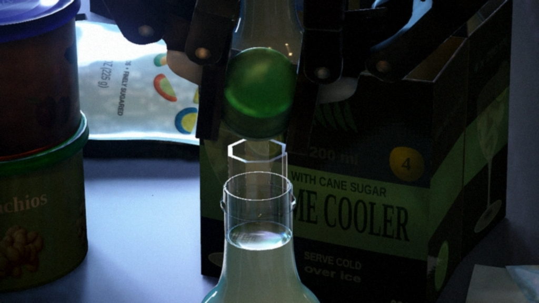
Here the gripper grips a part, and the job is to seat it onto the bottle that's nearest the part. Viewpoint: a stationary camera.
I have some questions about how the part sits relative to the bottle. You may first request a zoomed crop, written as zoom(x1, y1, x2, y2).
zoom(140, 0, 340, 200)
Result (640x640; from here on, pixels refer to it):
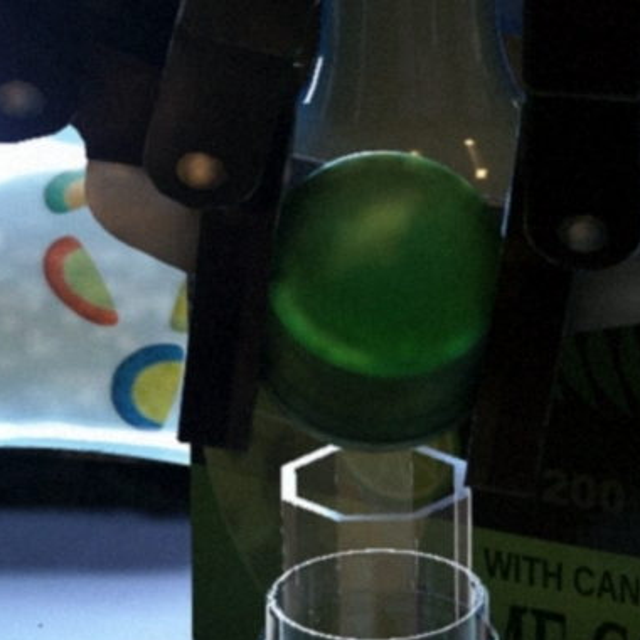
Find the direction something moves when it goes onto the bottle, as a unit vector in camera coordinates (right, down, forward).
[0.01, 0.91, 0.42]
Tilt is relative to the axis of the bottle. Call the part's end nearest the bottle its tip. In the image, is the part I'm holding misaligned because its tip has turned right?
No
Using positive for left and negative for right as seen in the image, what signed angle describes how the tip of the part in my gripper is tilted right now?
4°
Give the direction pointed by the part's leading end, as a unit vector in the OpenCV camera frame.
[-0.06, 0.39, 0.92]
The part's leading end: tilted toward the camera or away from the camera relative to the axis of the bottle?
Away
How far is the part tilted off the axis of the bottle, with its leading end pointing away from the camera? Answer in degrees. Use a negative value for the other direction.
42
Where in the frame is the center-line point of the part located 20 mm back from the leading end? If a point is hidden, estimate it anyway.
[386, 258]
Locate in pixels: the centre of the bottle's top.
[375, 480]
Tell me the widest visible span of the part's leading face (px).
251 px
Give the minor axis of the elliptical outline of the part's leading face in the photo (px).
227 px
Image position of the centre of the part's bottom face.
[374, 340]
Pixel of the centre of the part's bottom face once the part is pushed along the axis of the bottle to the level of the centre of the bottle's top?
[376, 480]
